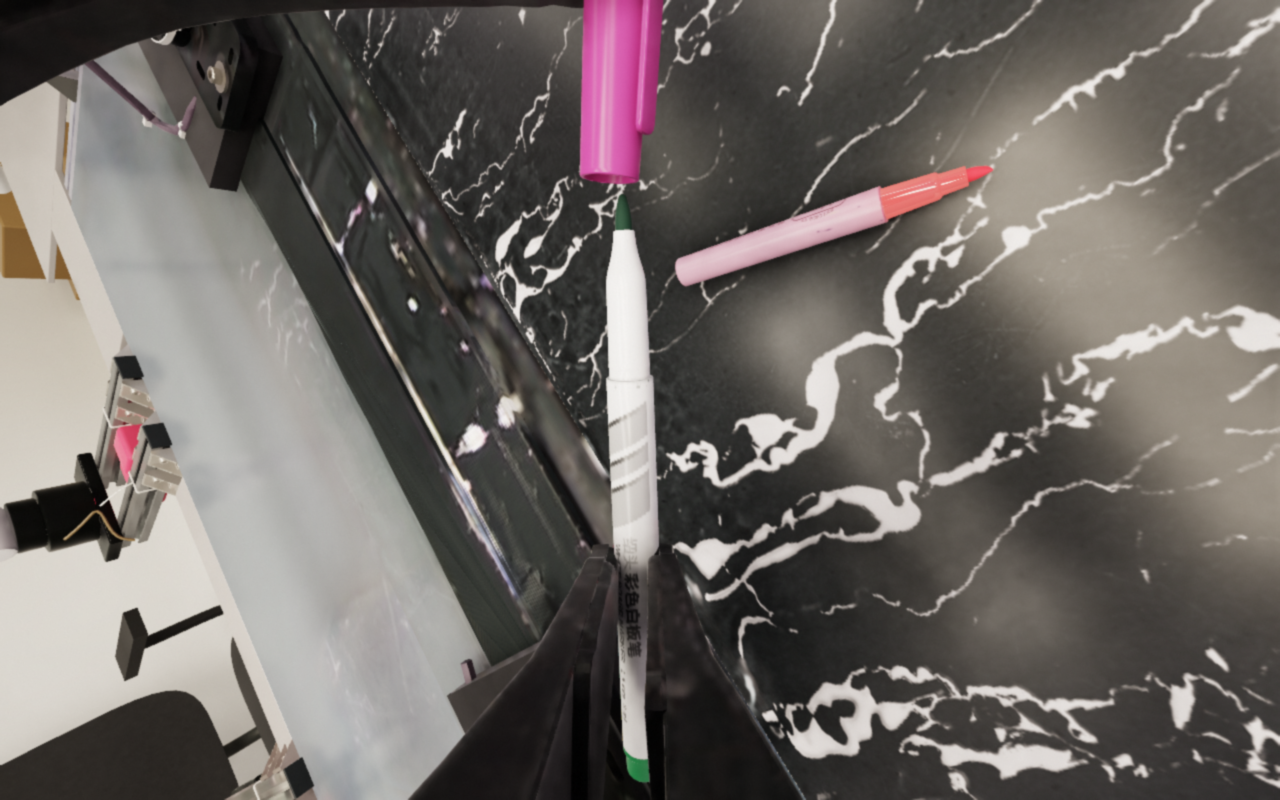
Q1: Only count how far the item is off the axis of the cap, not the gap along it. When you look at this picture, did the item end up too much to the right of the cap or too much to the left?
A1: right
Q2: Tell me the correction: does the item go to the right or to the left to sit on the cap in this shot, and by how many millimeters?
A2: To the left, 3 millimeters
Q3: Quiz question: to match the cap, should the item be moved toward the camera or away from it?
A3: Toward it
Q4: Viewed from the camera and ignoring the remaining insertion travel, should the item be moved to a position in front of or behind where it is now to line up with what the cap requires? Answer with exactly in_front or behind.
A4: in_front
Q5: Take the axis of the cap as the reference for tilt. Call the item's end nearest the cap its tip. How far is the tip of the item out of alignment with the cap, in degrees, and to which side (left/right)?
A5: 6 degrees, left
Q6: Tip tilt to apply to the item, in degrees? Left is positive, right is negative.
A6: -6°
